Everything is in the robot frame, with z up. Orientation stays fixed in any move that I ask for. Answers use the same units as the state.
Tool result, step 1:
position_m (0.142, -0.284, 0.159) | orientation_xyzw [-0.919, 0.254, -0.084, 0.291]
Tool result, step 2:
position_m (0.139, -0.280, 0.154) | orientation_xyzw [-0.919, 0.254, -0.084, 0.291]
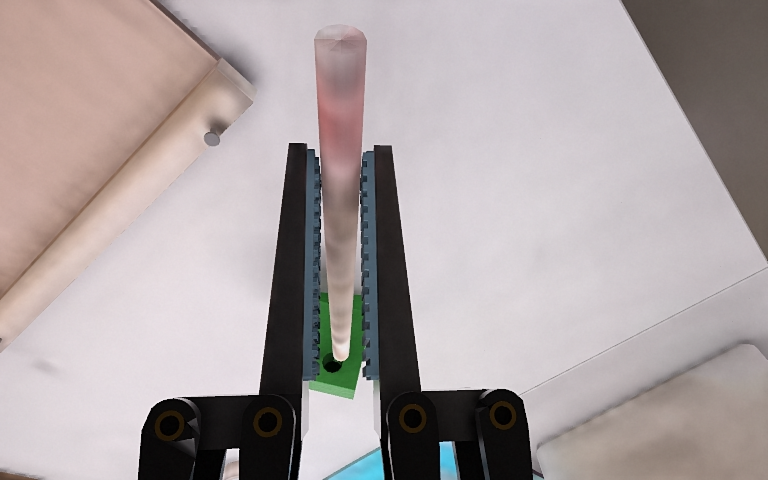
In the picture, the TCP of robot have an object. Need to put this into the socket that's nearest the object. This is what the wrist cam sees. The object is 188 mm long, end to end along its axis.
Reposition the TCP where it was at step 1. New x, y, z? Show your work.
Now at (0.139, -0.280, 0.154)
Move by (0.003, -0.004, 0.005)
x: 0.139 + 0.003 = 0.142
y: -0.280 - 0.004 = -0.284
z: 0.154 + 0.005 = 0.159
Final answer: (0.142, -0.284, 0.159)
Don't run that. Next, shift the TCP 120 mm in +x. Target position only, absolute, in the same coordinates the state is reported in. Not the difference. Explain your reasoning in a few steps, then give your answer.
Now at (0.139, -0.280, 0.154)
Move by (0.120, 0.000, 0.000)
x: 0.139 + 0.120 = 0.259
y: -0.280 + 0.000 = -0.280
z: 0.154 + 0.000 = 0.154
Final answer: (0.259, -0.280, 0.154)
